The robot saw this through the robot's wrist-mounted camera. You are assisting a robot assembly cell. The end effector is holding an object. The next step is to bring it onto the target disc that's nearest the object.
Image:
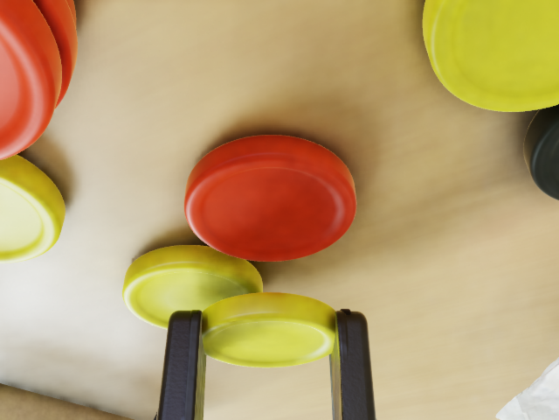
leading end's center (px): [268, 321]
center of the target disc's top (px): [193, 303]
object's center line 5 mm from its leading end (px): [269, 342]
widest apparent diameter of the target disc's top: 142 px
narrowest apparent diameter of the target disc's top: 69 px
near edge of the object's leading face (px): [274, 290]
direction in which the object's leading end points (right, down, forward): [-0.02, -0.83, 0.55]
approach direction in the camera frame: [-0.02, -0.78, 0.62]
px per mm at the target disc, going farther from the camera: 2.2
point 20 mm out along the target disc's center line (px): [185, 389]
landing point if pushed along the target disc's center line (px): [268, 302]
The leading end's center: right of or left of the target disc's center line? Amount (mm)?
right, 17.2 mm
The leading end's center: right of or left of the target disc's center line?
right
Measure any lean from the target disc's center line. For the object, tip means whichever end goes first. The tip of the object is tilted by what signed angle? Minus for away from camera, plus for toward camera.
+4.9°
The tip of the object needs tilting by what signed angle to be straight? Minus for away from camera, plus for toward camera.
-4.9°
